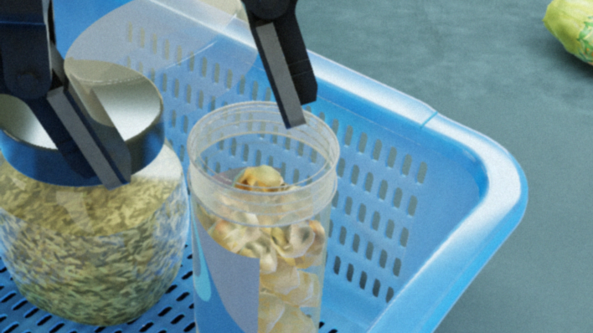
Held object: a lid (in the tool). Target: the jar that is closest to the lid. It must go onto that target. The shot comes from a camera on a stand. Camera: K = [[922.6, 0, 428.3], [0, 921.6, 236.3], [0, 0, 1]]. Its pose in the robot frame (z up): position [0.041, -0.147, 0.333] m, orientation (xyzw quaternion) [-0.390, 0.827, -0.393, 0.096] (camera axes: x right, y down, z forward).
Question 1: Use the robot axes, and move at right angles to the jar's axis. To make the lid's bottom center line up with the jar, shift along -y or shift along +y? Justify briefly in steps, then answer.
Move right ≈ 29.6 mm, along [-0.56, -0.83, 0.00]
Move to the far side ≈ 25.5 mm, along [0.83, -0.56, 0.00]
y: 29.6 × -0.83 + 25.5 × -0.56 = -38.8 mm
Final answer: -y

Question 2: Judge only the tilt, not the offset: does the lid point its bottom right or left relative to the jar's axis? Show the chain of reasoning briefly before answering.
Bottom at [172, 72]
10 mm back along its center line: [158, 44]
If it were straight, that would be at [171, 44]
The difference has a component of 13.0 px left
At about 3.52 px/mm, that's 13.0 / 3.52 = 3.7 mm
Its rear end leans asin(3.7 / 10) = 22° that way, so its bottom points right
Final answer: Right

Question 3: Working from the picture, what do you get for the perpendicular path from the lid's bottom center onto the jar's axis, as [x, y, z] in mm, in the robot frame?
[4.7, -38.8, 0.0]

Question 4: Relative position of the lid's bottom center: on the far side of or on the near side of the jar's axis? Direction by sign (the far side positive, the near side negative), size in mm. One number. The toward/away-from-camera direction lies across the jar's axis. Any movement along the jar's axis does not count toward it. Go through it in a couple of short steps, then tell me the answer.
Bottom at [172, 72], jar at [264, 144]
Gap along the axis ≈ 46.6 mm
Pushed straight on, it lands at [178, 189]
Its miss has a component of 46.2 px to the near side
Scale that way ≈ 1.81 px/mm
Offset = 46.2 / 1.81 = 25.5 mm
Final answer: -25.5

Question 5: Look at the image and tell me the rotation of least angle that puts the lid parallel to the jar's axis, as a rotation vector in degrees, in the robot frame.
[16, -16, 0]

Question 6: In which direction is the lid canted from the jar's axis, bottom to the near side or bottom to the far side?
Near side

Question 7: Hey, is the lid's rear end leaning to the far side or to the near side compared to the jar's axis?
Far side

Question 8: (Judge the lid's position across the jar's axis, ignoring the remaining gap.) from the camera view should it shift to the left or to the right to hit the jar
to the right

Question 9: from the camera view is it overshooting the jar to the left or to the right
to the left

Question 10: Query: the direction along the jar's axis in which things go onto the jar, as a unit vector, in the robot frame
[0.00, 0.00, -1.00]

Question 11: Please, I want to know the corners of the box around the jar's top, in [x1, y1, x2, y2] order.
[186, 100, 340, 194]

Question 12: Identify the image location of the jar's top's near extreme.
[267, 194]

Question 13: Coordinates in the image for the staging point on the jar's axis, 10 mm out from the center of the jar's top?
[265, 122]

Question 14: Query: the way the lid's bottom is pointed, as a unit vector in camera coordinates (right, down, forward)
[0.24, 0.72, 0.65]

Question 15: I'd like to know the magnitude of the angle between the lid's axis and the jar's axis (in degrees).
22 degrees

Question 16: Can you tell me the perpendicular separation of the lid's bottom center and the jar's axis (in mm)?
39.0 mm
